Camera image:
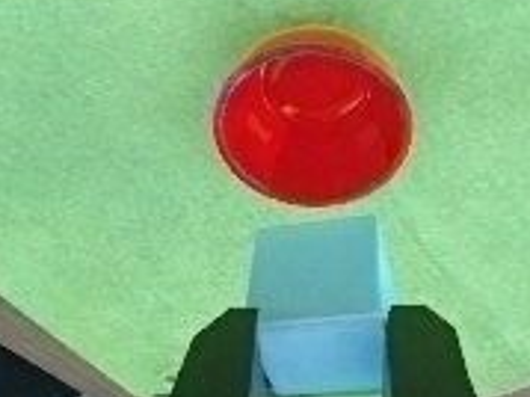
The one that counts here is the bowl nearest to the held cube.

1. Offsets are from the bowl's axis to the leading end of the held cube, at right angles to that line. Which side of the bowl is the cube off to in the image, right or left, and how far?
Right, 5.2 mm
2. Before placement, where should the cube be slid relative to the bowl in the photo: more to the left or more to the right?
It should be slid more to the left.
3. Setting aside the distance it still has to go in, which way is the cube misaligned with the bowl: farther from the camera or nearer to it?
Farther
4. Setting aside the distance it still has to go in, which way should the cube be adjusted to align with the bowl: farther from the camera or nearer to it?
Nearer
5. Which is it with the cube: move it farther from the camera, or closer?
Move it closer to the camera, 7.9 mm.
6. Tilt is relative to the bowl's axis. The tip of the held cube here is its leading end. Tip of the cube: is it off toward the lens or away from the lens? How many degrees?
Toward the lens, 4°
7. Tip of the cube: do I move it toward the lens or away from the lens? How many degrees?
Away from the lens, 4°
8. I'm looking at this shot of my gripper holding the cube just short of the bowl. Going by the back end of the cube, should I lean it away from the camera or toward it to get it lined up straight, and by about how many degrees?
Toward the camera, 4°
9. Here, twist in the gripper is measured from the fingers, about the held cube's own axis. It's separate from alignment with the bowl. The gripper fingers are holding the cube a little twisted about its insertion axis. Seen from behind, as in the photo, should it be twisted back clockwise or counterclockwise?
Clockwise
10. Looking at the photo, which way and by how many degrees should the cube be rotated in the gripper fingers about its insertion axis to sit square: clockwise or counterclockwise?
clockwise, 10°
